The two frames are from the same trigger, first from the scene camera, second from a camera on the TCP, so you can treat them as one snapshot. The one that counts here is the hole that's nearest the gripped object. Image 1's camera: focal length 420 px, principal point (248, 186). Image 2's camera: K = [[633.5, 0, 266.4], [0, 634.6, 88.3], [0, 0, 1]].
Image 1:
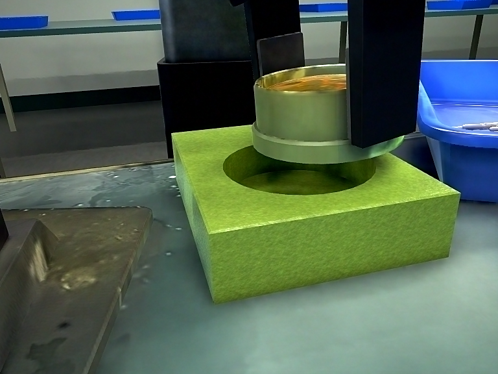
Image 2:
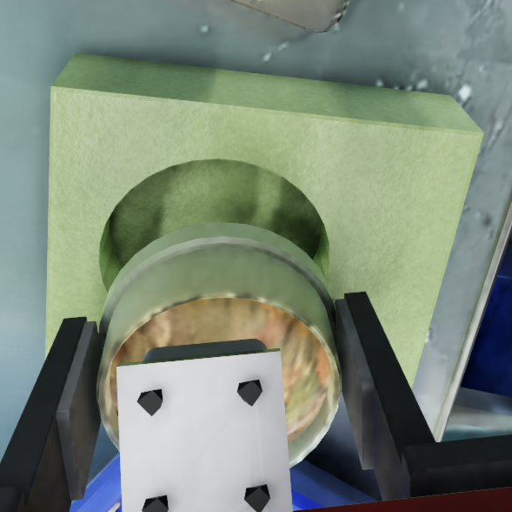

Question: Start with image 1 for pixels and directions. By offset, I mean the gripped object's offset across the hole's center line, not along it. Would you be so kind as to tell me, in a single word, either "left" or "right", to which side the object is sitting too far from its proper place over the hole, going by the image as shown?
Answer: right
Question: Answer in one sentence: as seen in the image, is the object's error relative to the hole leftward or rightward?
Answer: Its error is rightward.
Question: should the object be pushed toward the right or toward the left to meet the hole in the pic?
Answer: toward the left
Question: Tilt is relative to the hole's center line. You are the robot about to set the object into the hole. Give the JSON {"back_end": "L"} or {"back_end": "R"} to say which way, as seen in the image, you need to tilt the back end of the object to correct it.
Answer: {"back_end": "R"}
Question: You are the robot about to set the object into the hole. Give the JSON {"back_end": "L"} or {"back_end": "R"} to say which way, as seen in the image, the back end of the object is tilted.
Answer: {"back_end": "L"}
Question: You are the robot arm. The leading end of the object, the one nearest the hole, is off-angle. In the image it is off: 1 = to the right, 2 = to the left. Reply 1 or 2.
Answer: 1
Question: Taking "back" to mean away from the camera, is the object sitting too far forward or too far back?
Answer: too far back
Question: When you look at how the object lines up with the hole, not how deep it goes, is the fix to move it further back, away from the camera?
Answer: No
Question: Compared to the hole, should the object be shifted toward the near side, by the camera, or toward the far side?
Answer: Toward the near side, 10 mm.
